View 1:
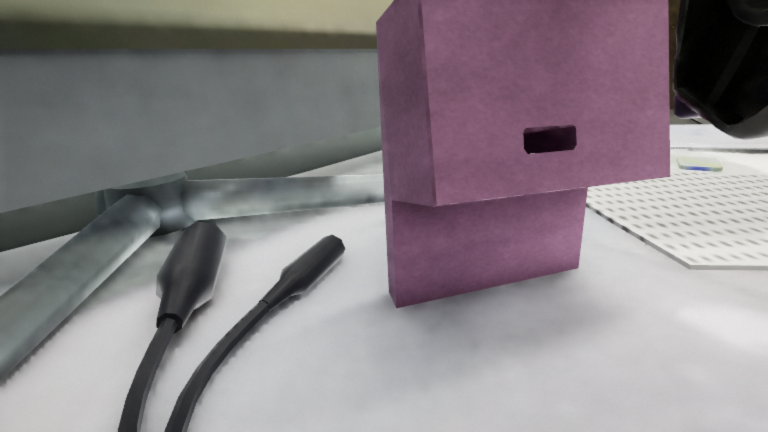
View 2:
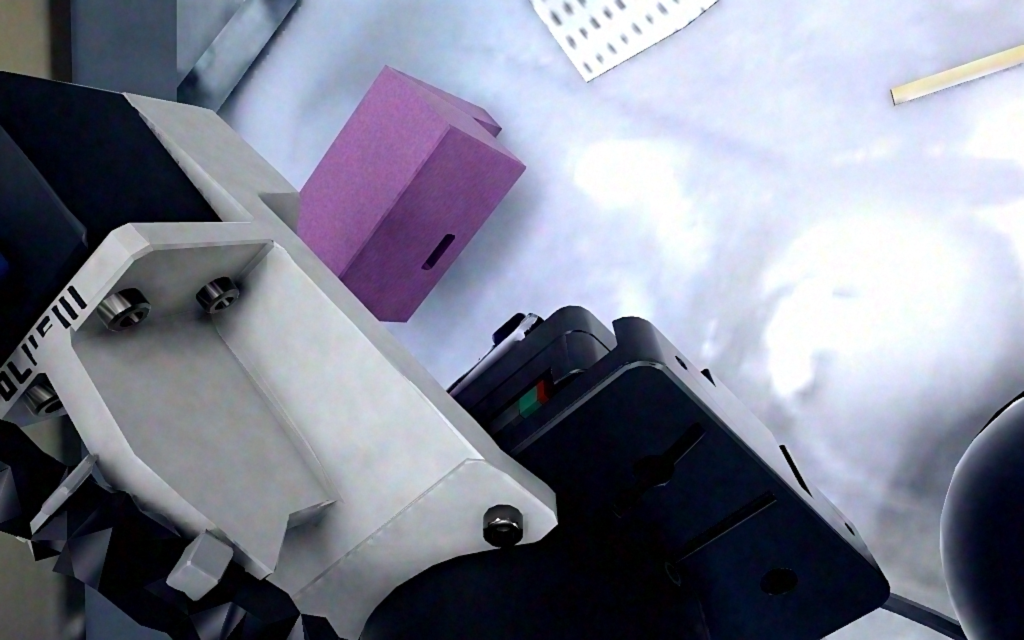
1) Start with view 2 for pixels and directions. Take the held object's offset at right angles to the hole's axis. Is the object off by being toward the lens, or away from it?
Toward the lens, 2 mm.

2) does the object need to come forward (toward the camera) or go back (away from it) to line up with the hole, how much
back, 2 mm

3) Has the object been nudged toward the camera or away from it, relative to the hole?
Toward it

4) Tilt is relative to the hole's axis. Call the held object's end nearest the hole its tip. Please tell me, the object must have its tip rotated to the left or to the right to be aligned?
To the left.

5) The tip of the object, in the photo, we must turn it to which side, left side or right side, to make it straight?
left
